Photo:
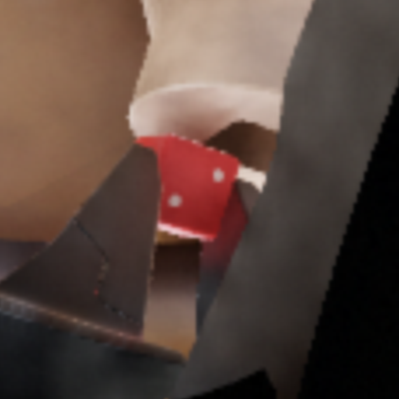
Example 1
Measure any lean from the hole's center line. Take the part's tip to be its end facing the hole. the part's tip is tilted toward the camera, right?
yes
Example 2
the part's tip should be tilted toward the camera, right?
no
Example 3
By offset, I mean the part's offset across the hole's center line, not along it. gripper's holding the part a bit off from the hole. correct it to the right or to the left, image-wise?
to the right
